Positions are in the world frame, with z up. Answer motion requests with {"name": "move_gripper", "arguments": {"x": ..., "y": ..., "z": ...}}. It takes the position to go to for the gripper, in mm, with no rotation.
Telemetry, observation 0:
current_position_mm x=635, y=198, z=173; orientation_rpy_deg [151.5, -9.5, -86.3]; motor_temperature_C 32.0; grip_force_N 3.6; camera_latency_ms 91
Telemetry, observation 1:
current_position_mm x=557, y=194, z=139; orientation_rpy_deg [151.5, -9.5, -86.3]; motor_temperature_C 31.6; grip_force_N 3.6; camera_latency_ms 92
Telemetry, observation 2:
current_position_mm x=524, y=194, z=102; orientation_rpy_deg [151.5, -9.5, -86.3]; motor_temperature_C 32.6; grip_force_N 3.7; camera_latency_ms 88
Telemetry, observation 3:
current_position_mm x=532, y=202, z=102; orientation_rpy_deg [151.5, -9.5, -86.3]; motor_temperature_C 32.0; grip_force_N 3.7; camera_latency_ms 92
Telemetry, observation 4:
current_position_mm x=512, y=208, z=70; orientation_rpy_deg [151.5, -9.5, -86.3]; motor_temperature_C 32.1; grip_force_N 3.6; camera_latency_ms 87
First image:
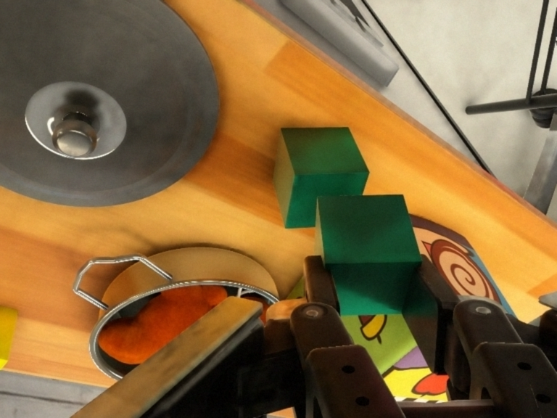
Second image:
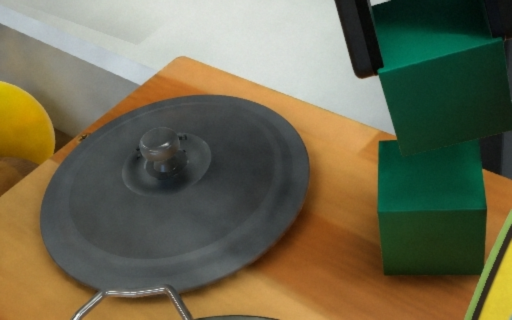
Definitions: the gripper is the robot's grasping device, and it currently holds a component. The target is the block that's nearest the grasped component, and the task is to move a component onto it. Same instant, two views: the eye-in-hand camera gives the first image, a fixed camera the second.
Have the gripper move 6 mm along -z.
{"name": "move_gripper", "arguments": {"x": 512, "y": 208, "z": 64}}

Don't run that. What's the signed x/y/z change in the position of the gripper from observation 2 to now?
x=-12, y=14, z=-32

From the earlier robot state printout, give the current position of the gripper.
x=512, y=208, z=70

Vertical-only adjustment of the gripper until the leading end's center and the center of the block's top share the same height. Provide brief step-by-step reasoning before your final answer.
Now at x=512, y=208, z=70
Move by x=0, y=0, z=-18
x: 512 + 0 = 512
y: 208 + 0 = 208
z: 70 - 18 = 52
=> {"name": "move_gripper", "arguments": {"x": 512, "y": 208, "z": 52}}
